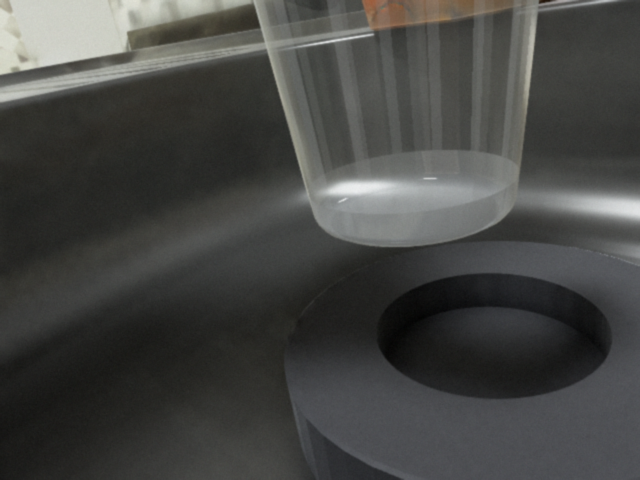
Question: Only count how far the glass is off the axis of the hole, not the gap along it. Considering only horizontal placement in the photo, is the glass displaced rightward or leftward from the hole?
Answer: It's displaced leftward.
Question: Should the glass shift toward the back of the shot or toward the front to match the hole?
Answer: Toward the front
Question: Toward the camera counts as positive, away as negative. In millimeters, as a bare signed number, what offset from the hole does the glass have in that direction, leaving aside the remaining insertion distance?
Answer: -21.3
